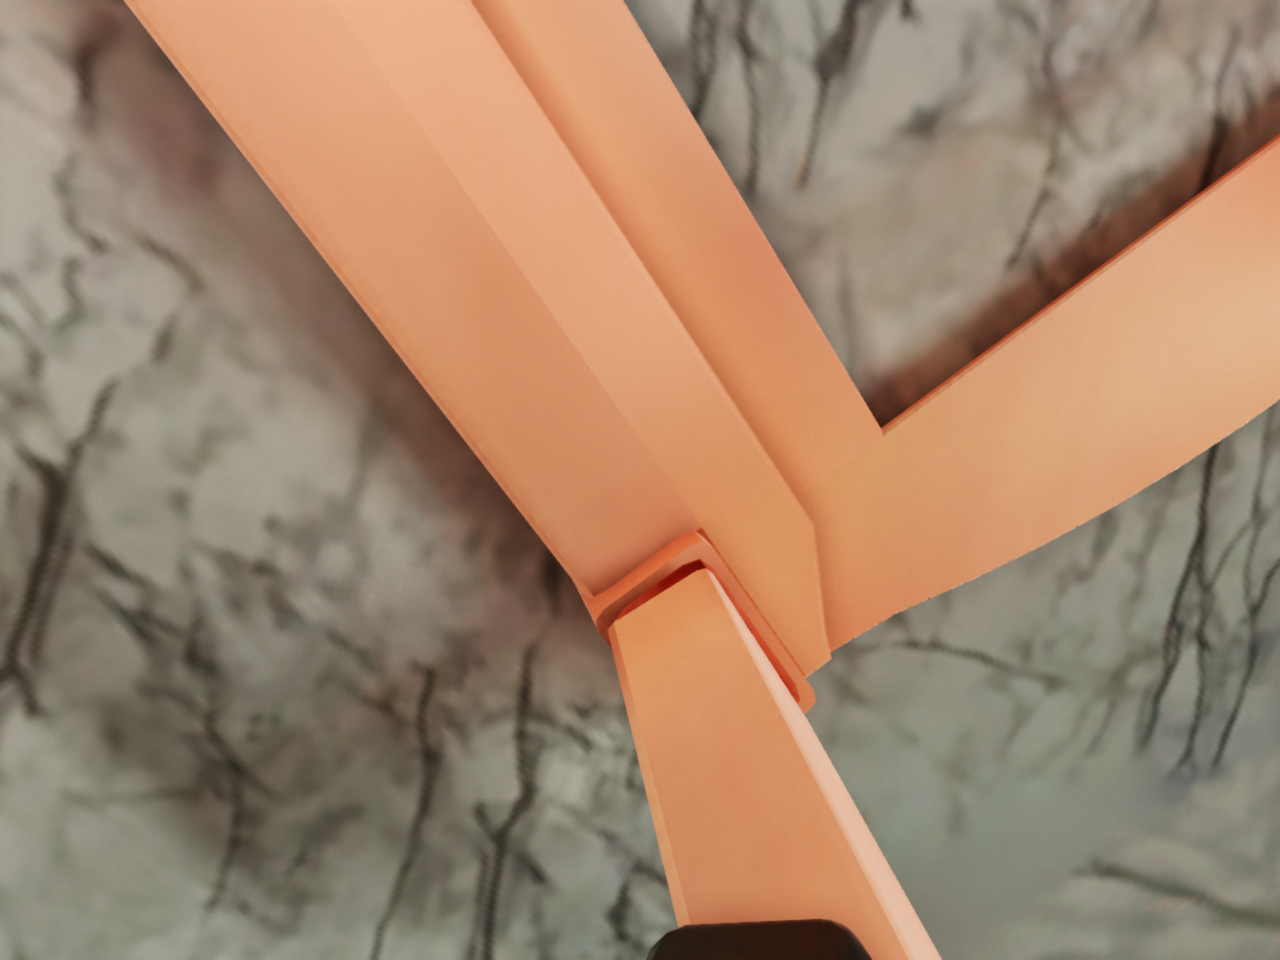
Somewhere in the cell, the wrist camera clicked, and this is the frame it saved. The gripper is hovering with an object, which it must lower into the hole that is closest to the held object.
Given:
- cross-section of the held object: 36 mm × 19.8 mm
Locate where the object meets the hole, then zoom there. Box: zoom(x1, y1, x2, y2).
zoom(420, 310, 1070, 960)
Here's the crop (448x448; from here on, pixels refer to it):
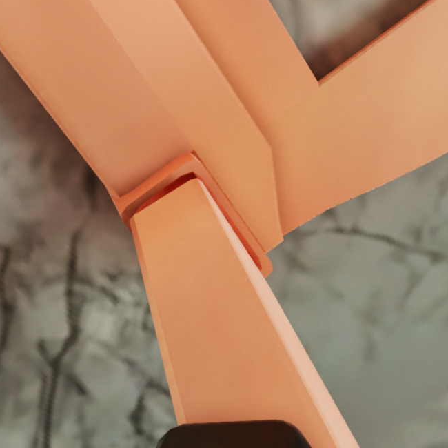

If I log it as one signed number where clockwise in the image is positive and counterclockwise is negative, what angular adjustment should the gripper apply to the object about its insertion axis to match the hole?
-2.4°

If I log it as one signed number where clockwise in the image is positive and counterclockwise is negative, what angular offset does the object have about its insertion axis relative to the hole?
2.4°

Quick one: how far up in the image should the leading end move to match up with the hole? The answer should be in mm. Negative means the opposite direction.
-1.1

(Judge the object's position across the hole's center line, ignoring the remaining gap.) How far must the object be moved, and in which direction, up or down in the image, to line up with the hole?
1.1 mm down

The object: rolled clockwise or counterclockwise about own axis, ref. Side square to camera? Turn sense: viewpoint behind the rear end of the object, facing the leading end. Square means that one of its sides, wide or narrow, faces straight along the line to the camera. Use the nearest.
Counterclockwise

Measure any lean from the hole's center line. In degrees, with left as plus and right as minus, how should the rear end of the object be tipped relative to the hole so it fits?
-6.6°
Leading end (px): [200, 255]
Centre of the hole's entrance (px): [199, 242]
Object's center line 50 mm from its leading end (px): [251, 377]
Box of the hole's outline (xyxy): [127, 165, 267, 315]
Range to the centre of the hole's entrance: 19.8 cm
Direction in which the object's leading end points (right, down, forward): [-0.12, -0.27, 0.96]
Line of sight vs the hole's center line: 30.3°
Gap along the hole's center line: 9.0 mm
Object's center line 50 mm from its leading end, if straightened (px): [282, 375]
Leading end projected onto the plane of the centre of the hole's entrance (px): [190, 239]
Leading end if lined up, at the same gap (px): [210, 258]
